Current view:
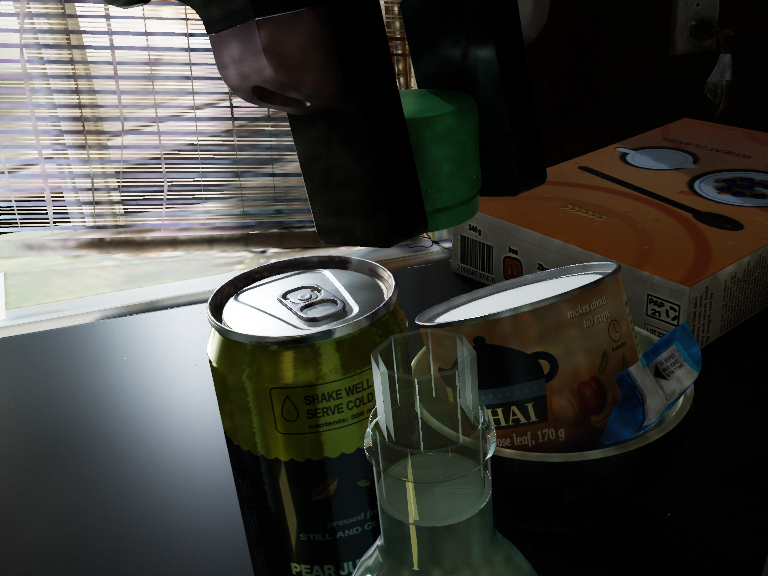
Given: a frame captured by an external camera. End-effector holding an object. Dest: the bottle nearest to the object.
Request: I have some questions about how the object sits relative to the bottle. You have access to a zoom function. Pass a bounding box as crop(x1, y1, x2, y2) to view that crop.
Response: crop(200, 20, 670, 490)
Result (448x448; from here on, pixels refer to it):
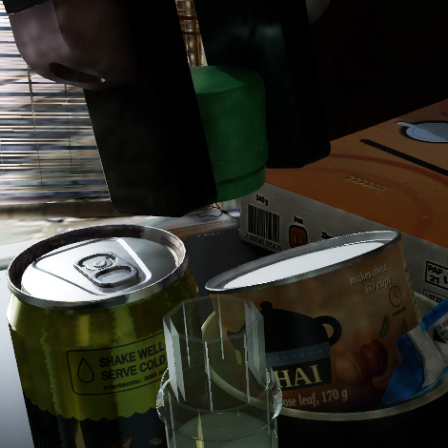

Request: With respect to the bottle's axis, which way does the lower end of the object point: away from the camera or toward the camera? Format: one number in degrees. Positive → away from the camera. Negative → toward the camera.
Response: 1

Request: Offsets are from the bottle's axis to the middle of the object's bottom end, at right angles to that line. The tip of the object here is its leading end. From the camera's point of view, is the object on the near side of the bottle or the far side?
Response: The far side.

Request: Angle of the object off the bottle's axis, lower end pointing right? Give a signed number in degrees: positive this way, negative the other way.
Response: -1
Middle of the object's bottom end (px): [202, 180]
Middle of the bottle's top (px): [212, 317]
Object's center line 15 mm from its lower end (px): [197, 104]
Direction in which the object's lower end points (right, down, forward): [0.08, 0.90, 0.43]
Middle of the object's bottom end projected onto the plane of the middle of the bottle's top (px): [212, 303]
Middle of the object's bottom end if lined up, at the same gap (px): [202, 191]
